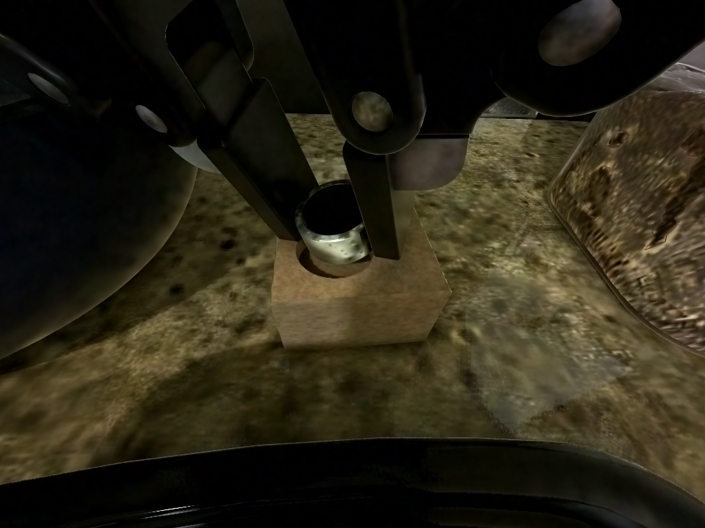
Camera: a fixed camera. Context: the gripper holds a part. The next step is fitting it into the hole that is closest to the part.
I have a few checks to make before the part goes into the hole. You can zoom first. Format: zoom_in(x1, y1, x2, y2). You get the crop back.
zoom_in(270, 140, 440, 310)
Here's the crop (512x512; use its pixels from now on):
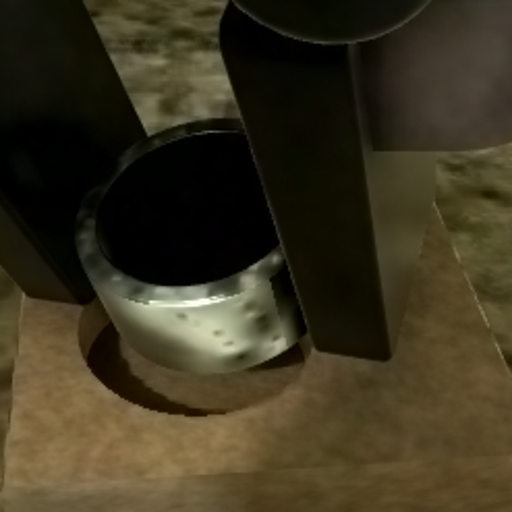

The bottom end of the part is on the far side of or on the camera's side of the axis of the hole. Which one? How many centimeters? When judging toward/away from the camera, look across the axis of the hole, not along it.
0.2 cm to the far side

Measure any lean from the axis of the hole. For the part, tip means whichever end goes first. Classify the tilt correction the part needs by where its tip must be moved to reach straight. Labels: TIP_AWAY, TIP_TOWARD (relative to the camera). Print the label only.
TIP_TOWARD

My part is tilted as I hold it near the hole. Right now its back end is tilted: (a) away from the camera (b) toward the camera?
b

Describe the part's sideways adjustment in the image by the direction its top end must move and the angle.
Right, 14°

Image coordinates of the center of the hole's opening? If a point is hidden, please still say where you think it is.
(196, 324)

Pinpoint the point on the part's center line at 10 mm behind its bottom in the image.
(199, 209)

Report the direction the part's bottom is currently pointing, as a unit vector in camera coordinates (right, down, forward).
[0.19, 0.55, 0.82]

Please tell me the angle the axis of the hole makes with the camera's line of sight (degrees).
45

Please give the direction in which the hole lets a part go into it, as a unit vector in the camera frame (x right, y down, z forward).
[-0.05, 0.67, 0.74]

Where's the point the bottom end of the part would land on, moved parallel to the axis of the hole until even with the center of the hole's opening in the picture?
(221, 310)
